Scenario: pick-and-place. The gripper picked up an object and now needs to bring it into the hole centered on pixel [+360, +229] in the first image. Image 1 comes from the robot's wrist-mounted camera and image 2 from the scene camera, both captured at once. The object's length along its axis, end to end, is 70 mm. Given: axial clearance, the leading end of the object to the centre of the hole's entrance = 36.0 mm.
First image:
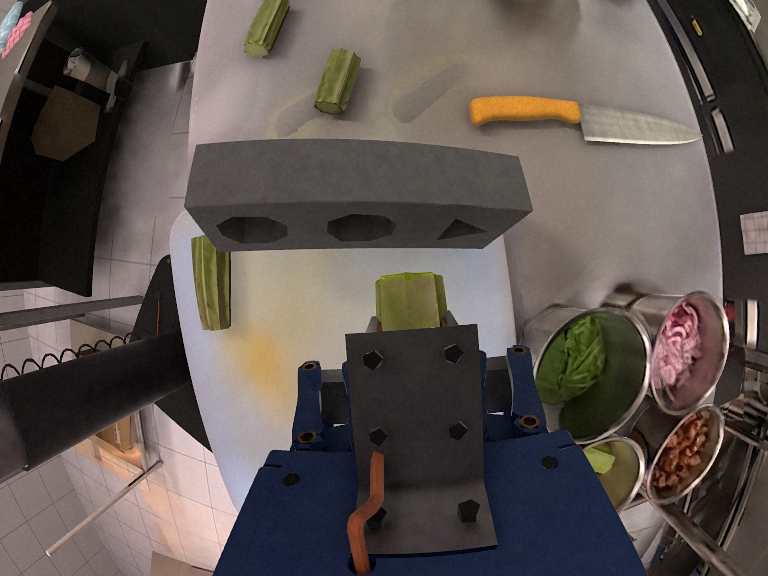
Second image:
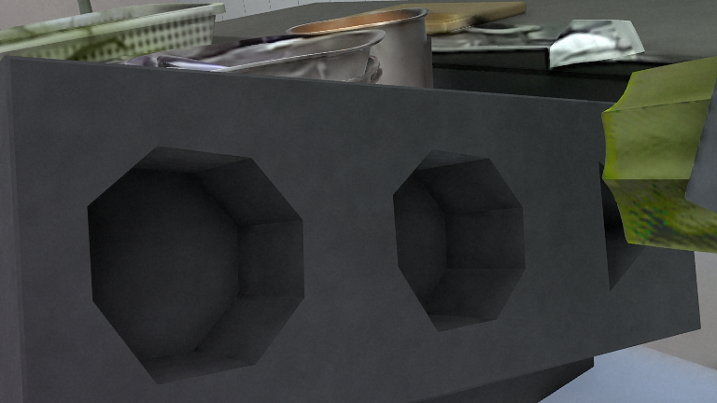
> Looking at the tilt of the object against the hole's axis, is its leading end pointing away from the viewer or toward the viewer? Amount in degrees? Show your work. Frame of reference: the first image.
If it were straight, the object would be seen about 76° from end-on
It's seen about 81° from end-on
Its tail end leans 81 - 76 = 5° away from the viewer, so its leading end points toward the viewer
Answer: 5° toward
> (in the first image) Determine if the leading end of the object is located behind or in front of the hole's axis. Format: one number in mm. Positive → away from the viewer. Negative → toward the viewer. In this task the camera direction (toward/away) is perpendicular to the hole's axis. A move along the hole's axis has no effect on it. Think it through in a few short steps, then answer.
The first image: leading end at (407, 277), hole at (360, 229)
The second image: leading end at (645, 159), hole at (462, 238)
Let g be the gap along the axis, d the offset away from the first image's camera, and s the offset to the right in the first image
s ≈ 25.5 mm
In the first image it looks 28.6 mm out along the axis: 0.92 g + 0.39 d - 0.03 s = 28.6
In the second image it looks -15.6 mm across the axis (down is positive): 0.97 d - 0.24 s = -15.6
Solving: g = 36.1 mm, d = -9.8 mm
Answer: -9.8
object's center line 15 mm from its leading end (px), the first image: (409, 304)
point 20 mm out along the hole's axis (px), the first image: (362, 259)
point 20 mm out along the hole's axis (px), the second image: (526, 235)
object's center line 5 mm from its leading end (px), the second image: (666, 158)
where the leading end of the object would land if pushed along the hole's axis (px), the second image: (521, 175)
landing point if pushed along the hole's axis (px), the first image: (401, 219)
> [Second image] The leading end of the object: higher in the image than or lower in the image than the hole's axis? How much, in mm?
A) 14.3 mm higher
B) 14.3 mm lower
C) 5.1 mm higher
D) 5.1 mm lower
A
